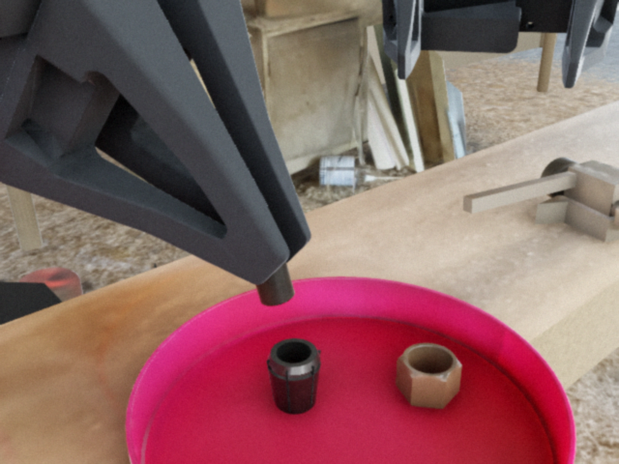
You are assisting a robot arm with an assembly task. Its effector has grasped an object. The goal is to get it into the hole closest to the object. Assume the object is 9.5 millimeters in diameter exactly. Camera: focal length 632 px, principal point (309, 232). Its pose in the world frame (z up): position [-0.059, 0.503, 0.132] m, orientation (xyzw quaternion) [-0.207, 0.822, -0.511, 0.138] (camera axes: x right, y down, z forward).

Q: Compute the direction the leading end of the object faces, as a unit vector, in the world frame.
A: [-0.25, 0.00, -0.97]
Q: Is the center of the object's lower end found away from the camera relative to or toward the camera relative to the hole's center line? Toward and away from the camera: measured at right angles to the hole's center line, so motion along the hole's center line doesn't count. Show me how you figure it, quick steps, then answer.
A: Leading end at (278, 298), hole at (293, 352)
Gap along the axis ≈ 20.9 mm
Pushed straight in, it lands at (280, 360)
Its miss has a component of 8.0 px toward the camera
Scale that way ≈ 2.14 px/mm
Offset = 8.0 / 2.14 = 3.7 mm
Answer: toward
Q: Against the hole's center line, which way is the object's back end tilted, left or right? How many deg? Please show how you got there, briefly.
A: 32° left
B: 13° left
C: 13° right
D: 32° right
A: Leading end at (278, 298)
10 mm back along its center line: (268, 265)
If it were straight, that would be at (276, 266)
The difference has a component of 8.3 px left
At about 3.79 px/mm, that's 8.3 / 3.79 = 2.2 mm
Its back end leans asin(2.2 / 10) = 13° that way, so its leading end points right
Answer: B
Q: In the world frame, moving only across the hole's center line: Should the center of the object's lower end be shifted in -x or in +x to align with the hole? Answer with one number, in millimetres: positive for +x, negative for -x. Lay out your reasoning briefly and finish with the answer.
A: Move right ≈ 3.8 mm, along [-0.85, -0.53, 0.00]
Move away from the camera ≈ 3.7 mm, along [0.53, -0.85, 0.00]
x: 3.8 × -0.85 + 3.7 × 0.53 = -1.3 mm
Answer: -1.3
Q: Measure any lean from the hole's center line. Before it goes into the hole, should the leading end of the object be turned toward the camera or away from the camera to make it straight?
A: away
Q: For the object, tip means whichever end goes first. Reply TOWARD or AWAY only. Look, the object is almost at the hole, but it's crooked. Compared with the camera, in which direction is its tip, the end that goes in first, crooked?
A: TOWARD
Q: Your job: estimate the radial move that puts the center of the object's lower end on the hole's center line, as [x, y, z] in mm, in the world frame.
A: [-1.3, -5.2, 0.0]
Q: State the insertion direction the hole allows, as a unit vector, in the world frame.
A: [0.00, 0.00, -1.00]
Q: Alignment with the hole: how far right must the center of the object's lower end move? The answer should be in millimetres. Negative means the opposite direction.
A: 3.8
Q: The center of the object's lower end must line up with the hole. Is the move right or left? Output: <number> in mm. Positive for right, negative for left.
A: 3.8
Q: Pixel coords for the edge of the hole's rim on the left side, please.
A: (276, 353)
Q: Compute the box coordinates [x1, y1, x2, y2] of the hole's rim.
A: [276, 341, 311, 363]
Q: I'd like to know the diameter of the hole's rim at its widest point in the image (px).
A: 35
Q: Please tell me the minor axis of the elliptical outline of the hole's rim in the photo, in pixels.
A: 21
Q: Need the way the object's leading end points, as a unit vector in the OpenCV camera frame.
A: [0.24, 0.92, 0.32]
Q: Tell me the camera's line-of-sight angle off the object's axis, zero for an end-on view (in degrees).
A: 67
